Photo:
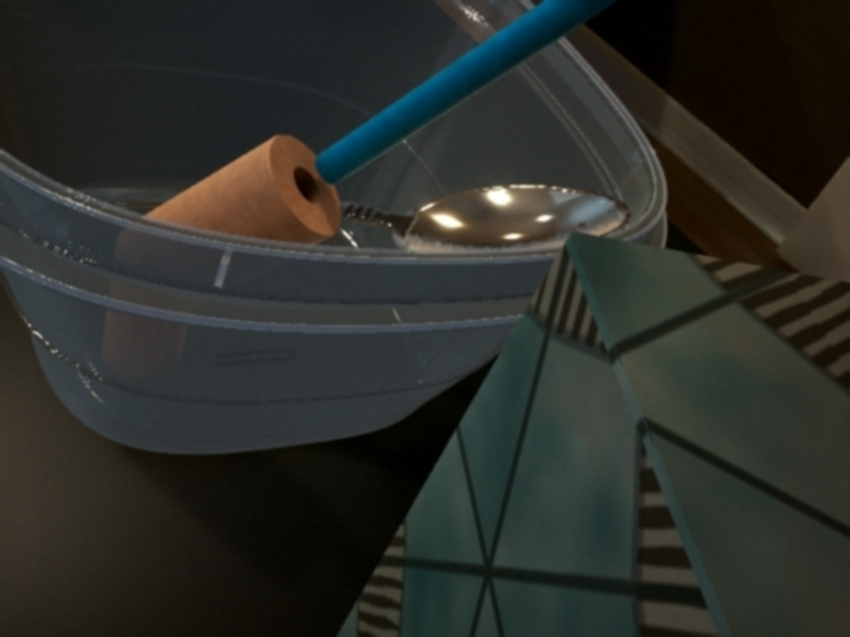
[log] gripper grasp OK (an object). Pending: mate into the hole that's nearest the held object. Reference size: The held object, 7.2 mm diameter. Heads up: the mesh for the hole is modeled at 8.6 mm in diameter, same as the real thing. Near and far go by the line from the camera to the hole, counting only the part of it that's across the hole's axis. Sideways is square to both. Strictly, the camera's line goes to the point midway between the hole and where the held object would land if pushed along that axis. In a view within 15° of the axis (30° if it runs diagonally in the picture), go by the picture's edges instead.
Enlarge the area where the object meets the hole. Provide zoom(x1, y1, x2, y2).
zoom(270, 50, 460, 240)
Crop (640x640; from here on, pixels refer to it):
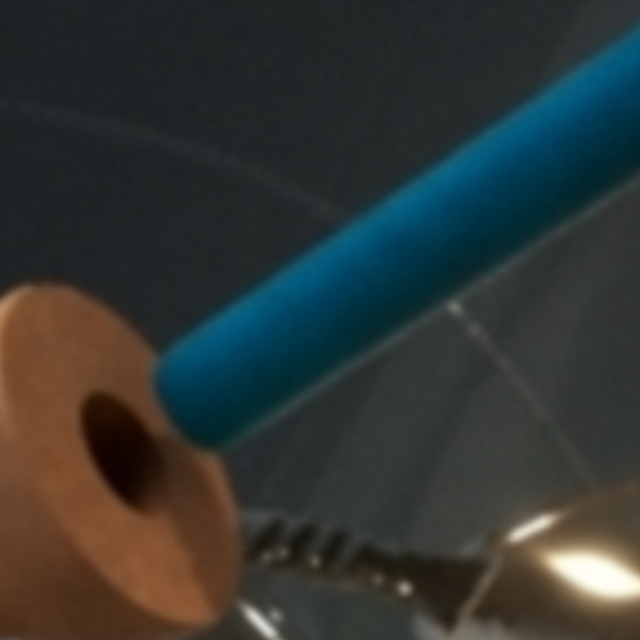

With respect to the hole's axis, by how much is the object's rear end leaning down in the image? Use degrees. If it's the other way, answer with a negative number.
-4

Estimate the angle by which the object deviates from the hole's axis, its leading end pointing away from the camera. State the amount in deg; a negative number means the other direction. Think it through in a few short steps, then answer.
If it were straight, the object would be seen about 64° from end-on
It's seen about 62° from end-on
Its rear end leans 64 - 62 = 2° towards the camera, so its leading end points away from the camera
=> +2

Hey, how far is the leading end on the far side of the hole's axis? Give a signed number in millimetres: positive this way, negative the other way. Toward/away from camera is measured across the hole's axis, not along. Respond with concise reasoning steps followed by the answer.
Leading end at [184, 409], hole at [126, 454]
Gap along the axis ≈ 2.2 mm
Pushed straight in, it lands at [156, 424]
Its miss has a component of 41.3 px away from the camera
Scale that way ≈ 7.29 px/mm
Offset = 41.3 / 7.29 = 5.7 mm
=> +5.7

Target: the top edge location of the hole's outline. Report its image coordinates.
[90, 392]

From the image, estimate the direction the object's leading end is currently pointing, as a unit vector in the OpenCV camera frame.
[-0.79, 0.41, 0.46]

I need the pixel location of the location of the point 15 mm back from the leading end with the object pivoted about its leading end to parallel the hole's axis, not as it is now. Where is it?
[374, 301]
